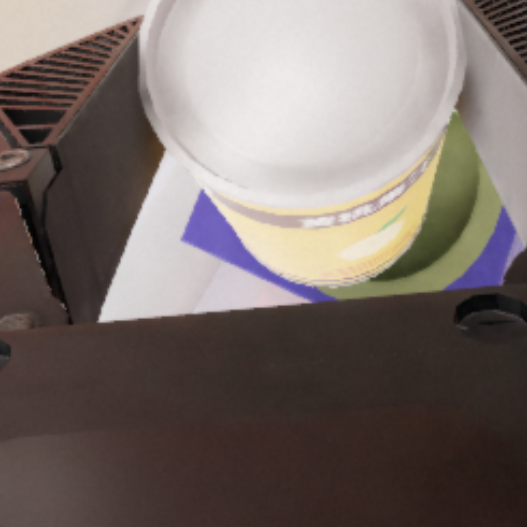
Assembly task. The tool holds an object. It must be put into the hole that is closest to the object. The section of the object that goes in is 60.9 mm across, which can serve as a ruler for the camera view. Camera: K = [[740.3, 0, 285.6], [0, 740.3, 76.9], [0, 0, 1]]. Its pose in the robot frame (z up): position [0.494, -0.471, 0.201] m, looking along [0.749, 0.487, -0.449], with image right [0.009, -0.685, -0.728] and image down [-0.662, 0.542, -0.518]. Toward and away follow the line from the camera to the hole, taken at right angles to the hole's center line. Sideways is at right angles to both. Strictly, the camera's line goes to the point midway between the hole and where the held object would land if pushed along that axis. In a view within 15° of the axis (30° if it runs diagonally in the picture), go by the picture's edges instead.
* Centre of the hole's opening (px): (377, 176)
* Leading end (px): (326, 182)
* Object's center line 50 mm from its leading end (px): (314, 124)
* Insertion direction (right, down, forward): [0.45, 0.31, 0.84]
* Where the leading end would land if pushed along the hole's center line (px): (351, 194)
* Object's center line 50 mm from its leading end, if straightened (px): (243, 143)
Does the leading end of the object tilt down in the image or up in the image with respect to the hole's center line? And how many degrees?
Down, 14 degrees
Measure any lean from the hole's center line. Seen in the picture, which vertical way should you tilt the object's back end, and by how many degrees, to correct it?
Down, 14°
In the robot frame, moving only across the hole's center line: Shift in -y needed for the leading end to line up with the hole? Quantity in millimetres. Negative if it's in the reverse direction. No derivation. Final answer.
+10
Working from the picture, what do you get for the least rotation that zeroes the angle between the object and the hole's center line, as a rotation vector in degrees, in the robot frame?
[-19, 3, -8]
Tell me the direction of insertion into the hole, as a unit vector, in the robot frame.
[0.43, 0.27, -0.86]
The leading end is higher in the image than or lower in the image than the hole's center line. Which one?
Lower
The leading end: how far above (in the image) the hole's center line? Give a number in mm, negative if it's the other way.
-9
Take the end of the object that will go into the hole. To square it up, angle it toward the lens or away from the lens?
Toward the lens
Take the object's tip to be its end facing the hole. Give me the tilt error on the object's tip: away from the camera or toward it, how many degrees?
Away from the camera, 16°
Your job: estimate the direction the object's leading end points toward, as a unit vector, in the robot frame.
[0.41, 0.59, -0.70]
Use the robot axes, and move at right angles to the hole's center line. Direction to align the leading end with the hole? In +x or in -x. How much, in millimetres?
+x, 2 mm
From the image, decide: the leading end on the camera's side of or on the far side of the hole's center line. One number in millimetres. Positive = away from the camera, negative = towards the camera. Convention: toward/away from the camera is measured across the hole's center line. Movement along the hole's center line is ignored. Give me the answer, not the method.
+5
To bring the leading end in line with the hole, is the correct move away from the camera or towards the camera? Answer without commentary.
Towards
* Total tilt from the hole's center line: 21 degrees
